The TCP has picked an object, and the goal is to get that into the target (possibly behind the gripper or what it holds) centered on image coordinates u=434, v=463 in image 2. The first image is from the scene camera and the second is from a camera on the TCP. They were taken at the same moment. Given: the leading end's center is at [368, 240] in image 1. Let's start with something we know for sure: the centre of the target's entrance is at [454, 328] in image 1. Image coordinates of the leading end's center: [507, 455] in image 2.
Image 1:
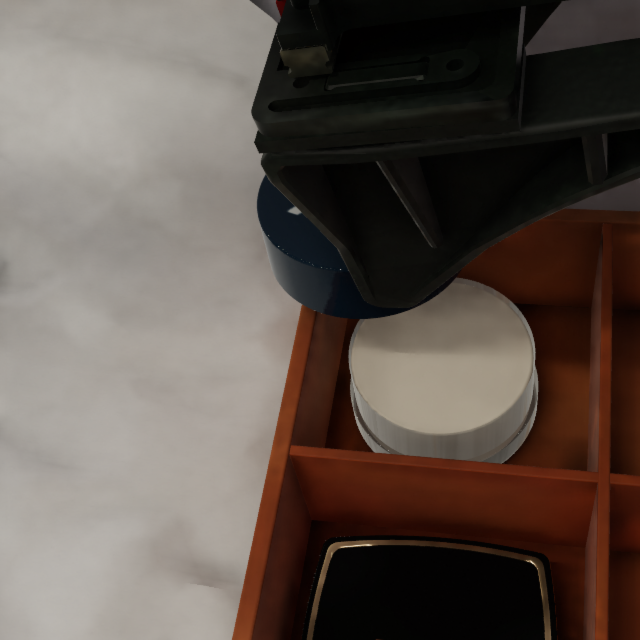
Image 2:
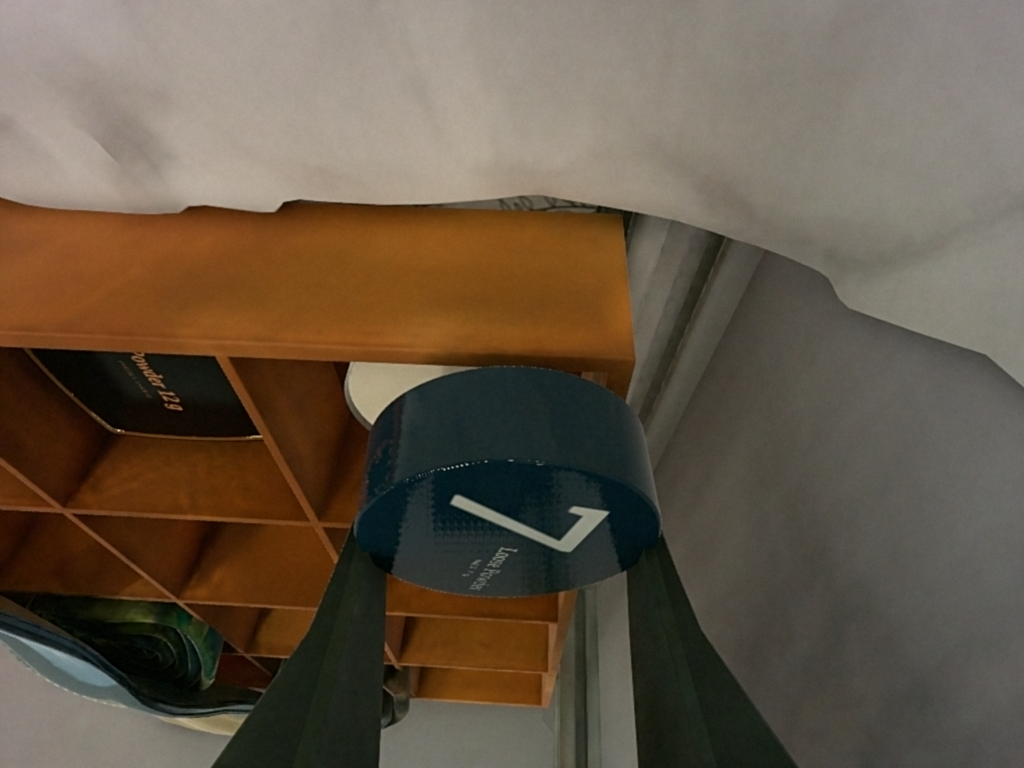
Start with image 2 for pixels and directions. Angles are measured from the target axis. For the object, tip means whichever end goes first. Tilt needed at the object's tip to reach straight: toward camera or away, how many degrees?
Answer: Toward, 2°
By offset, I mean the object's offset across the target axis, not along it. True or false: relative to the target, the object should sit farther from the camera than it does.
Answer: True
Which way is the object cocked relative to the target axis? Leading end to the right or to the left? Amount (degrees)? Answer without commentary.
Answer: 4° left
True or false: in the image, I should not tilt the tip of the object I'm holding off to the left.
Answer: True
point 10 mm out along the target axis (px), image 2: [428, 497]
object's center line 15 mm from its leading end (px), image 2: [508, 519]
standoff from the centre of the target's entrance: 12.8 mm
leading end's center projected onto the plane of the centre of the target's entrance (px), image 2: [510, 407]
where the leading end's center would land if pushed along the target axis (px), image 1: [373, 267]
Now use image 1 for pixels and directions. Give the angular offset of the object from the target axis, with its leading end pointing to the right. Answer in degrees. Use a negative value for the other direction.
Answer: 0
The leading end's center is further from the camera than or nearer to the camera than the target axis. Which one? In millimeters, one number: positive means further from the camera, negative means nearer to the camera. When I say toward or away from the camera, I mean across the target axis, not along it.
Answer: 24.9
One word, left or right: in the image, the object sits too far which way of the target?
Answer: left
